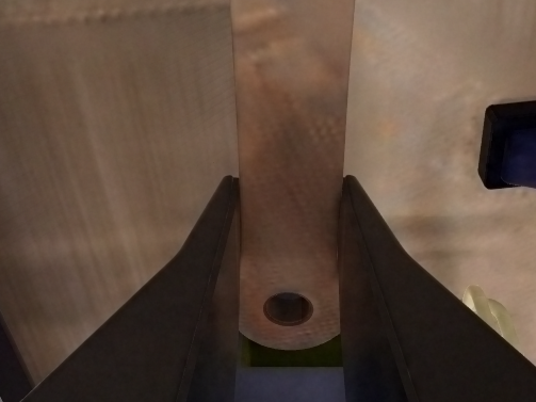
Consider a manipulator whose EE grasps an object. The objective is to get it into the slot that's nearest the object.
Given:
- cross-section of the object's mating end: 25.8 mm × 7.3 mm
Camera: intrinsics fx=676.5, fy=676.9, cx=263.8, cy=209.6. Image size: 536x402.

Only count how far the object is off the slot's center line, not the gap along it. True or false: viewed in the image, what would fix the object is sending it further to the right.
True
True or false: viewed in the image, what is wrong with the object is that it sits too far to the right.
False
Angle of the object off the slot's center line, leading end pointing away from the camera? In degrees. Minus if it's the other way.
0.9
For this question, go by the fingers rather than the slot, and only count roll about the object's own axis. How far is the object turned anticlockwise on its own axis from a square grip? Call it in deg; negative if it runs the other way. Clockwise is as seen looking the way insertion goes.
-1.5
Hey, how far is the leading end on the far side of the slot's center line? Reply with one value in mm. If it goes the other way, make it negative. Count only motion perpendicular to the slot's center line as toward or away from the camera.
-3
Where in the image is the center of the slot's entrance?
(308, 350)
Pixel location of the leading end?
(288, 338)
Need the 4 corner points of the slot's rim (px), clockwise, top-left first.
(248, 334), (368, 334), (372, 366), (246, 366)
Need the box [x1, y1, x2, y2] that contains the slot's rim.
[246, 334, 372, 366]
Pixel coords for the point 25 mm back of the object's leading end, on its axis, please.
(289, 253)
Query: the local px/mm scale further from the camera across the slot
3.5
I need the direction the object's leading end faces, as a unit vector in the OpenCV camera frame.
[0.01, 0.77, 0.64]
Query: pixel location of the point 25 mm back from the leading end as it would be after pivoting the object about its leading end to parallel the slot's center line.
(286, 252)
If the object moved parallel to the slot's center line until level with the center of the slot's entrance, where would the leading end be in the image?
(288, 359)
